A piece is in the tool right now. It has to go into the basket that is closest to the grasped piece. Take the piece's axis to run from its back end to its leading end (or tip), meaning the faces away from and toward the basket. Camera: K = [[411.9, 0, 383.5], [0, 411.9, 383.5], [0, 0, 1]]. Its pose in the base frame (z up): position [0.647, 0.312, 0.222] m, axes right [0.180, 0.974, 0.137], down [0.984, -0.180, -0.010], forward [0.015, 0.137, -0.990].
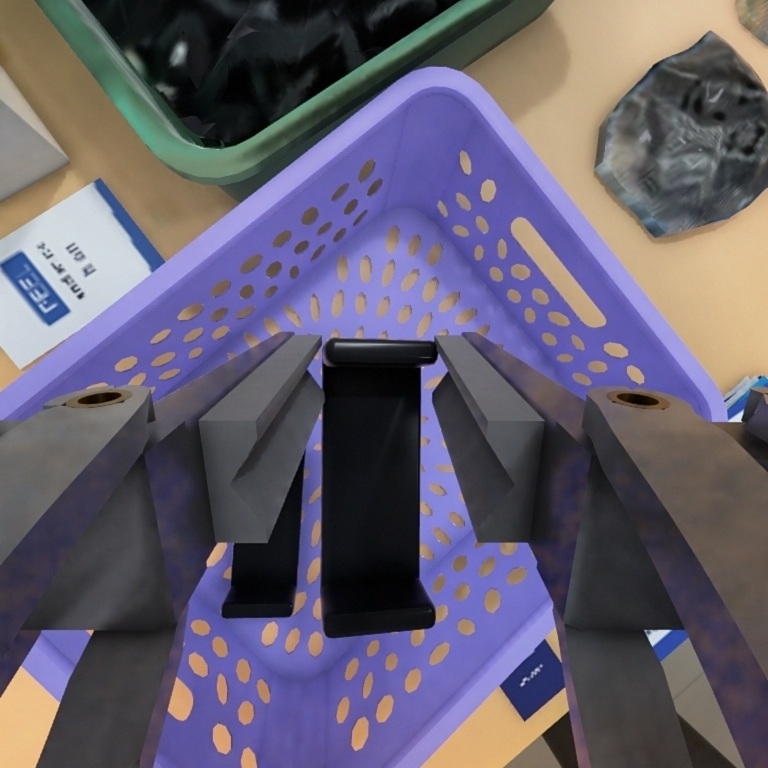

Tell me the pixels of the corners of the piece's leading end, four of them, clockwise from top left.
(321, 344), (418, 346), (416, 590), (319, 598)
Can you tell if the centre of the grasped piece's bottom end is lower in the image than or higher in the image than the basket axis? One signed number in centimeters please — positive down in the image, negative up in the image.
+0.04
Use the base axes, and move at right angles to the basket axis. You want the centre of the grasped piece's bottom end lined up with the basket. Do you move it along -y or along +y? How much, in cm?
+y, 0.04 cm
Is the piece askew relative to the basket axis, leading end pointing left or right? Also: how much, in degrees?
Left, 2°
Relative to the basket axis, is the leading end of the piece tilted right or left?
Left
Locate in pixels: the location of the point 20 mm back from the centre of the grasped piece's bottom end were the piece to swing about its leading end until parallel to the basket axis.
(378, 484)
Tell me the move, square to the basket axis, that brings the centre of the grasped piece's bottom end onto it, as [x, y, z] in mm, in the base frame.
[-0.4, 0.4, 0.0]
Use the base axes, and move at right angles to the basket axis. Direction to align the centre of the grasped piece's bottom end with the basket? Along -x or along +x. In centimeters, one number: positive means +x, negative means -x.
-0.04
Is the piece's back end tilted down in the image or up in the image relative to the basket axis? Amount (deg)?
0°
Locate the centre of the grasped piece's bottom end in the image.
(370, 469)
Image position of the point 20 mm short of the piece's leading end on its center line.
(381, 485)
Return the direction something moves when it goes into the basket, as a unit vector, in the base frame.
[0.00, 0.00, -1.00]
